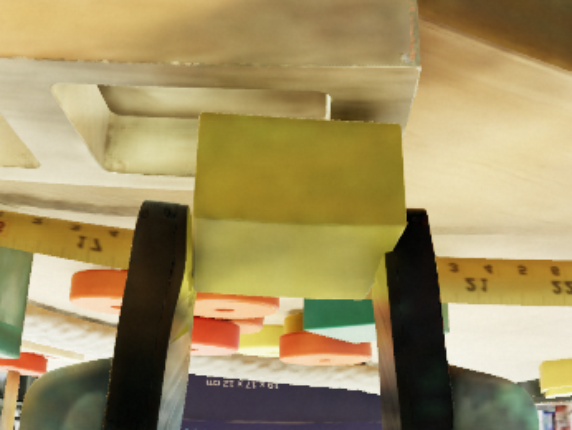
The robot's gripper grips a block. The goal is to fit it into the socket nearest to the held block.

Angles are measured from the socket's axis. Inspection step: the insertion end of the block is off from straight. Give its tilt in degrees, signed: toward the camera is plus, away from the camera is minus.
-6.9°

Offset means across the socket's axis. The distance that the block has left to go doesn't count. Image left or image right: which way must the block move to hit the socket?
Image left

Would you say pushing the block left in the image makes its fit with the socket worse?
No

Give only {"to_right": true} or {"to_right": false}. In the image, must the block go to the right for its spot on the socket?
{"to_right": false}

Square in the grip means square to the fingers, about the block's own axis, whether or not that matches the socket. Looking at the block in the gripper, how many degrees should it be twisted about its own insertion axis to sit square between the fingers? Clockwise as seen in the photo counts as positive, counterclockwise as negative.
-5.5°

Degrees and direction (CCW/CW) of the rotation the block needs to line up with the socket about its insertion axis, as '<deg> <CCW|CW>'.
6.9 CCW
